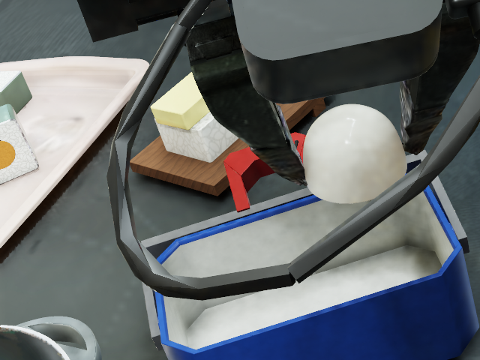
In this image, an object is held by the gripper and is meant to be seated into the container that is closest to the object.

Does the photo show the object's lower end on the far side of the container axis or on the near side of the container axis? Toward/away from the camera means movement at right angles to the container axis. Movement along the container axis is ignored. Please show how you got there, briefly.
Bottom at (356, 174), container at (298, 255)
Gap along the axis ≈ 35.7 mm
Pushed straight in, it lands at (375, 245)
Its miss has a component of 11.7 px to the near side
Scale that way ≈ 1.54 px/mm
Offset = 11.7 / 1.54 = 7.6 mm
Answer: near side

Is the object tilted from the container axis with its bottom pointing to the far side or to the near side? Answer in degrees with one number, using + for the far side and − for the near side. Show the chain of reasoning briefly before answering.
Bottom at (356, 174)
20 mm back along its center line: (347, 131)
If it were straight, that would be at (344, 131)
The difference has a component of 0.8 px to the near side
At about 1.45 px/mm, that's 0.8 / 1.45 = 0.6 mm
Its top leans asin(0.6 / 20) = 2° that way, so its bottom points to the far side
Answer: +2

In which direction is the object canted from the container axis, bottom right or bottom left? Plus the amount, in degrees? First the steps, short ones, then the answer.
Bottom at (356, 174)
20 mm back along its center line: (347, 131)
If it were straight, that would be at (344, 131)
The difference has a component of 2.9 px right
At about 2.71 px/mm, that's 2.9 / 2.71 = 1.1 mm
Its top leans asin(1.1 / 20) = 3° that way, so its bottom points left
Answer: left, 3°
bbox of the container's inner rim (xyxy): [155, 166, 463, 357]
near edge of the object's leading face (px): (366, 203)
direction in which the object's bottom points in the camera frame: [0.22, 0.79, 0.57]
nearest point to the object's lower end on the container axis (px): (275, 186)
